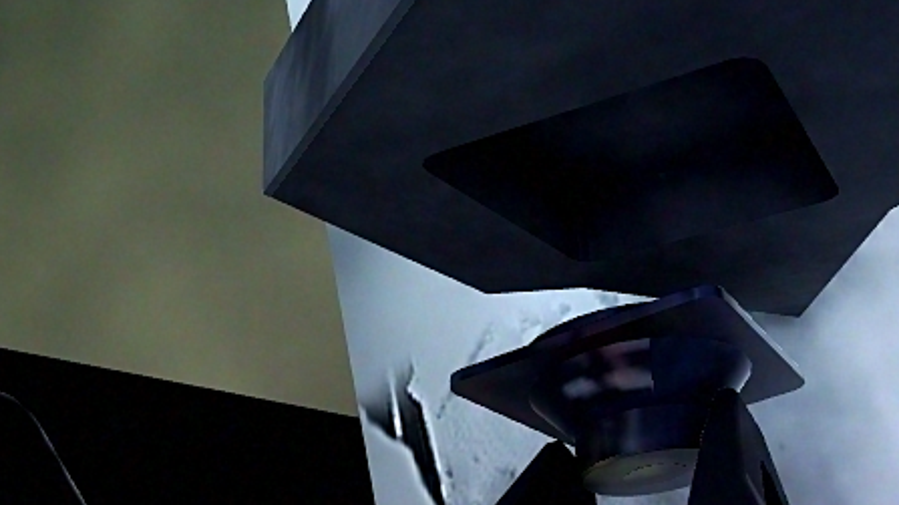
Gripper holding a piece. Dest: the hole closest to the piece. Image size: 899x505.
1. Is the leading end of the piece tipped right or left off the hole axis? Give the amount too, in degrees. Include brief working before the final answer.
Leading end at (636, 353)
20 mm back along its center line: (651, 450)
If it were straight, that would be at (648, 454)
The difference has a component of 4.3 px right
At about 5.34 px/mm, that's 4.3 / 5.34 = 0.8 mm
Its tail end leans asin(0.8 / 20) = 2° that way, so its leading end points left
Answer: 2° left

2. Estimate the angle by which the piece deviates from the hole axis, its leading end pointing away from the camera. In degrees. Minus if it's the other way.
+9

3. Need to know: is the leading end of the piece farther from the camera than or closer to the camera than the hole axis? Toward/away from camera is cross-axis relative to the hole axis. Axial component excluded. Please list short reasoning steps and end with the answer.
Leading end at (636, 353), hole at (651, 181)
Gap along the axis ≈ 19.5 mm
Pushed straight in, it lands at (626, 260)
Its miss has a component of 75.8 px farther from the camera
Scale that way ≈ 2.15 px/mm
Offset = 75.8 / 2.15 = 35.3 mm
Answer: farther
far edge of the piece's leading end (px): (644, 397)
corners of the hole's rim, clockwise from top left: (410, 161), (758, 50), (843, 196), (582, 265)
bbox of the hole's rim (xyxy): [410, 50, 843, 265]
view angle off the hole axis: 64°
